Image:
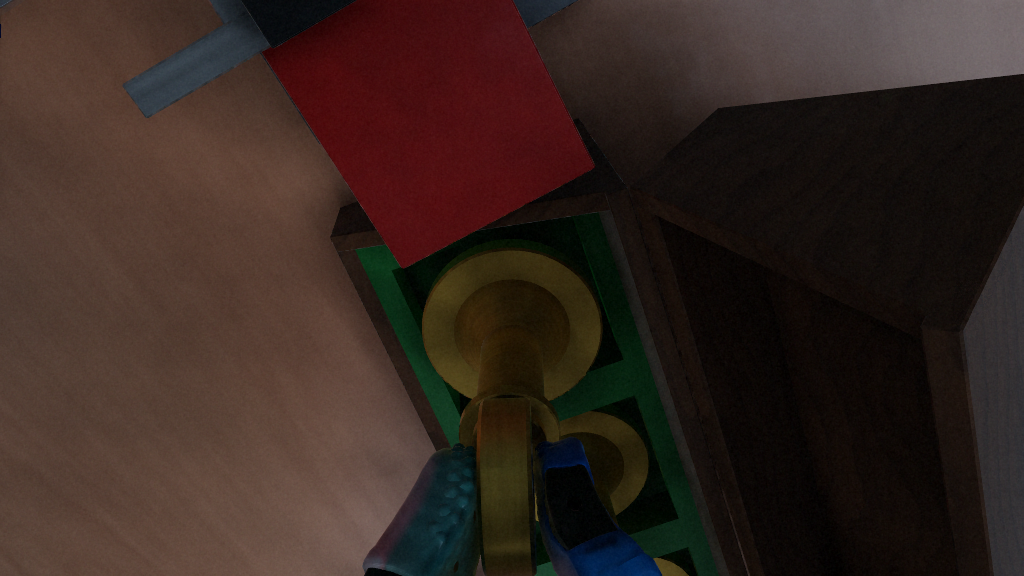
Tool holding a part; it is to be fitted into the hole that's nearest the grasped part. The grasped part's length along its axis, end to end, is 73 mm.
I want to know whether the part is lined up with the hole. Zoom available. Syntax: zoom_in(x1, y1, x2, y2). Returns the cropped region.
zoom_in(160, 66, 670, 576)
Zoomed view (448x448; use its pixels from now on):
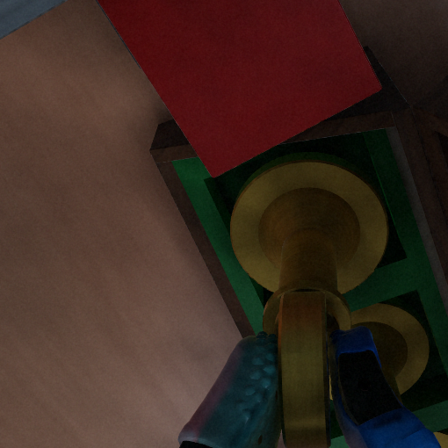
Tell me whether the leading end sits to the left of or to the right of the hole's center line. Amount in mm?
0 mm
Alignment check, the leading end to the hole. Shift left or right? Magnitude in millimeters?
0 mm
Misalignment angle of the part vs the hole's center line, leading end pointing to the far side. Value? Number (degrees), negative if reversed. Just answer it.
1.1
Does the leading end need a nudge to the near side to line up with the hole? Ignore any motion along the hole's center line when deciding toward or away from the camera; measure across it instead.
No
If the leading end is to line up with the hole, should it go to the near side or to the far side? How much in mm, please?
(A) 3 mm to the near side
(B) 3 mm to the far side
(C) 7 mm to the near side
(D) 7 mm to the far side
B
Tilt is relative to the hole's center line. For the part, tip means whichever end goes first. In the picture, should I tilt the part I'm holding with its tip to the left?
Yes
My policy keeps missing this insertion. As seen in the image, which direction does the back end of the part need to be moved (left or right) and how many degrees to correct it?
Right, 5.2 degrees
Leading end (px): (309, 223)
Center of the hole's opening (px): (309, 220)
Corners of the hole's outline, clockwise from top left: (202, 179), (360, 120), (408, 258), (263, 309)
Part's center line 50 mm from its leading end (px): (306, 339)
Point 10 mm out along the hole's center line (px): (312, 237)
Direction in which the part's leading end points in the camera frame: [0.01, -0.41, 0.91]
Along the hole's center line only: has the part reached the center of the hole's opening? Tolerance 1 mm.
No
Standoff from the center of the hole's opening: 7 mm
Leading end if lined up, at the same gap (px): (311, 232)
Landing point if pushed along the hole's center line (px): (307, 211)
